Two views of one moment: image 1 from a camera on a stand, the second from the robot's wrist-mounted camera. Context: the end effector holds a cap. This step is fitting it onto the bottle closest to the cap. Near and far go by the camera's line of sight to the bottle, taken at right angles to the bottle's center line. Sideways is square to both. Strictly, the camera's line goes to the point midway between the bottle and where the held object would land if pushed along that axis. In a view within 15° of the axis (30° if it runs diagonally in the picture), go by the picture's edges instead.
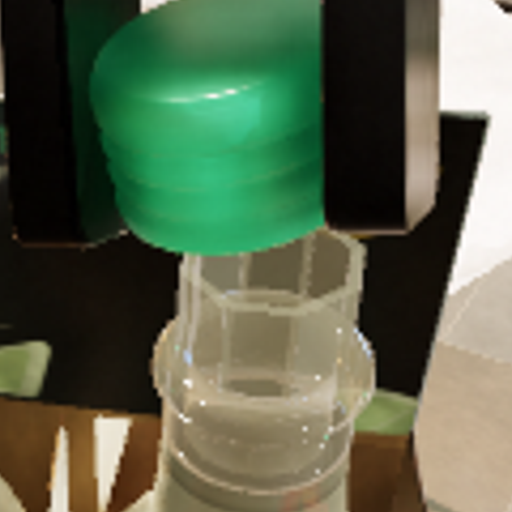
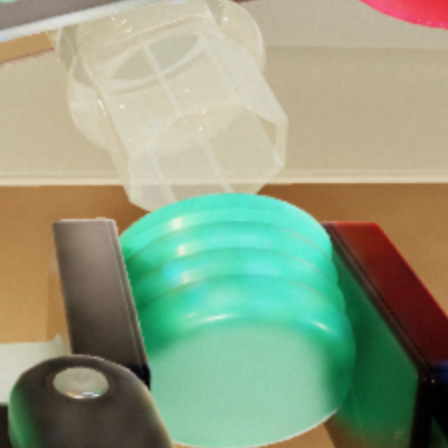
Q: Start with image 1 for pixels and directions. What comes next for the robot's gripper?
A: Tilt the cap's tail end 12° right, pivoting on its leading end. Shift the cap 3.6 mm right and 3.8 mm farther from the camera. Then guide it straight on.
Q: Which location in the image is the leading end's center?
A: [244, 184]
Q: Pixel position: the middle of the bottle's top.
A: [272, 259]
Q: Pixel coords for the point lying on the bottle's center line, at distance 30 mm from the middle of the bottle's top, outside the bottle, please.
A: [297, 4]
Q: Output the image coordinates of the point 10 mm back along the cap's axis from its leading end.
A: [228, 99]
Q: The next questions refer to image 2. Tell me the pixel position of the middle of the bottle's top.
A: [208, 161]
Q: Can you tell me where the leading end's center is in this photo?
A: [216, 264]
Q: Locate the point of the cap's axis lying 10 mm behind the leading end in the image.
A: [228, 336]
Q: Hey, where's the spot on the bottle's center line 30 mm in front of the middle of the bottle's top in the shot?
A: [307, 358]
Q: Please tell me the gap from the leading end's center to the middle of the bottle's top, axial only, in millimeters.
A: 12.2
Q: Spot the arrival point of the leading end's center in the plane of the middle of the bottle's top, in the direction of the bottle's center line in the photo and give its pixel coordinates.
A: [181, 190]
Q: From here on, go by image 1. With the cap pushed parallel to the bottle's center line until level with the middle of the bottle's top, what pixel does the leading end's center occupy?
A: [236, 277]
